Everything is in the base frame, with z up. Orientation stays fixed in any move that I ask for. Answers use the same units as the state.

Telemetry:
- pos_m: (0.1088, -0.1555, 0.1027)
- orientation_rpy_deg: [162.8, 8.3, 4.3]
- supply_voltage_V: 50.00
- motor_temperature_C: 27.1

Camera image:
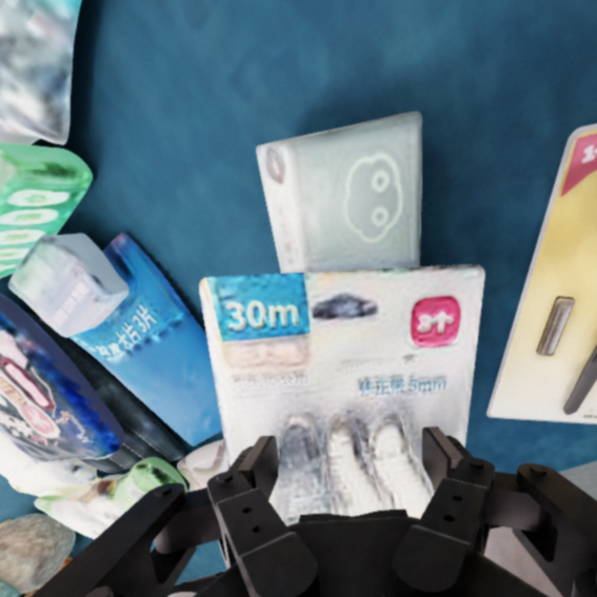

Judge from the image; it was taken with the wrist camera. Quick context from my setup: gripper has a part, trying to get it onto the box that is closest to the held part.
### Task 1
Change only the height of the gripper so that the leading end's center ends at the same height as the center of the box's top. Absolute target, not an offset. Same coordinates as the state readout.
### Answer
(0.1088, -0.1555, 0.0532)
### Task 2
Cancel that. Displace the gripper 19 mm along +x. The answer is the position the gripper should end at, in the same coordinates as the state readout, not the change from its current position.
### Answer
(0.1278, -0.1555, 0.1027)
